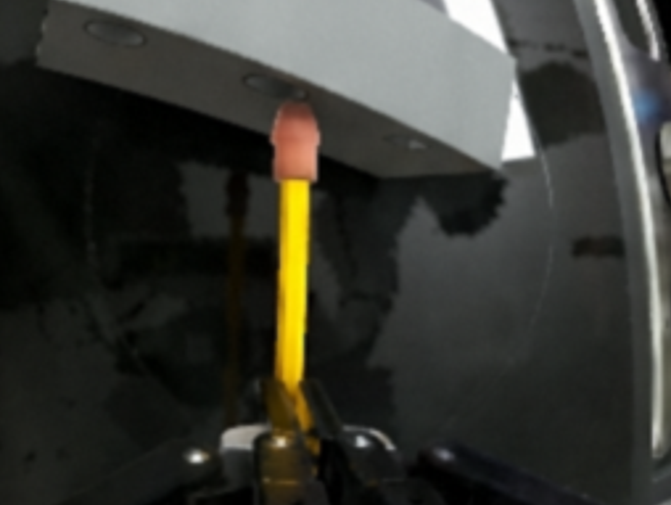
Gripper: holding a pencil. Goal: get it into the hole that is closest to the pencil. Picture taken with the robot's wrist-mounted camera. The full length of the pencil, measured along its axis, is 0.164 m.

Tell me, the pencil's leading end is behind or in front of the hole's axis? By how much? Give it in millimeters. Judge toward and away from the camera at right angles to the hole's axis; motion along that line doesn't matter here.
Hard to tell from this view: probably between 0.0 mm and 11.0 mm behind. A closer look or another angle would help.
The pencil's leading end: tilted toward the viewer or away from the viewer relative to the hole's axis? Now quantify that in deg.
Toward, 1.4°
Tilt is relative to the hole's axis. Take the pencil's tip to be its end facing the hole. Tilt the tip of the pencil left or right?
Right
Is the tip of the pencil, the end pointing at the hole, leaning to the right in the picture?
No
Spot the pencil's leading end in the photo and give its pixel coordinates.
(295, 104)
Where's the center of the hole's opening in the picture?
(275, 87)
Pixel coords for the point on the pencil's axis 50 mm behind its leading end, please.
(292, 280)
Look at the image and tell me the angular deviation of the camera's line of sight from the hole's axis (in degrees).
71.6°
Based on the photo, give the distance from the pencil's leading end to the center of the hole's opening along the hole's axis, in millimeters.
2.5 mm
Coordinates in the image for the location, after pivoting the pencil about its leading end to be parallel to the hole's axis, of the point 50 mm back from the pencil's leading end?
(254, 274)
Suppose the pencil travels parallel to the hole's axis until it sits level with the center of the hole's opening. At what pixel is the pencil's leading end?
(297, 95)
